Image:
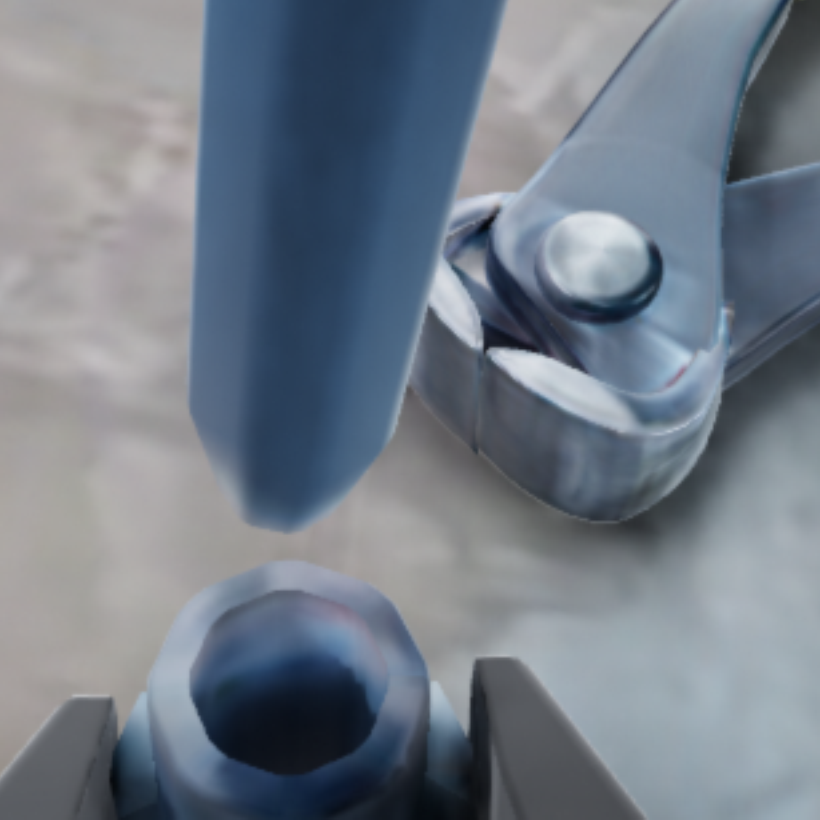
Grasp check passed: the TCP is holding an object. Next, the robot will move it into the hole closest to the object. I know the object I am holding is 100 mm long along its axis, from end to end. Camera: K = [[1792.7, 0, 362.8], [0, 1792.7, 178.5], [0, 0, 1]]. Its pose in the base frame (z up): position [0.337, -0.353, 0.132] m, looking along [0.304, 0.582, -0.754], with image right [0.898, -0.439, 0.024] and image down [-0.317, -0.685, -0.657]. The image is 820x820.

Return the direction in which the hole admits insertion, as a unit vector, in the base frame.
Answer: [0.00, 0.00, -1.00]
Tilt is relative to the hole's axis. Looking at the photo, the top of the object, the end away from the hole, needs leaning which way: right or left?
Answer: left
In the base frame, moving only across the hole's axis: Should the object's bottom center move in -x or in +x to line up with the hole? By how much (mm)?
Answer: -x, 2.6 mm
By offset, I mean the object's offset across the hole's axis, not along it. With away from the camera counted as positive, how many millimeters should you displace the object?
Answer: -7.0 mm
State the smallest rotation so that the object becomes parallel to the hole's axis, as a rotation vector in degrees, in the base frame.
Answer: [-7, -2, 0]
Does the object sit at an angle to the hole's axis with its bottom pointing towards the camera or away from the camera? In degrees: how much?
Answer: away, 5.4°
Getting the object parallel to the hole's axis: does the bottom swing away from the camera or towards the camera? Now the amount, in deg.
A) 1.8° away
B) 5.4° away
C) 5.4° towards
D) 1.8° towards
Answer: C
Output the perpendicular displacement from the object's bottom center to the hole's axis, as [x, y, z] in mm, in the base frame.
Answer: [-2.6, -6.5, 0.0]
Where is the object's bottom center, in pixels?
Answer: (282, 472)
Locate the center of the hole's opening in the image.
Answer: (289, 679)
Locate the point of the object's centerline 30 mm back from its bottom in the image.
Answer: (335, 119)
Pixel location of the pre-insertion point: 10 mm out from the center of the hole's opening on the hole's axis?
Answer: (287, 588)
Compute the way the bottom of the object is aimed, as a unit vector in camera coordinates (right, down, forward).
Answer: [-0.10, 0.58, 0.81]
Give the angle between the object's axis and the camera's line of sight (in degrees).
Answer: 26.7°
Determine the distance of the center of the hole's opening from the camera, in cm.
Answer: 9.9 cm
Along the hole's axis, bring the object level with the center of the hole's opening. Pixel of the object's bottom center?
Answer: (284, 562)
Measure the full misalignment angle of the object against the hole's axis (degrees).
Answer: 7.0°
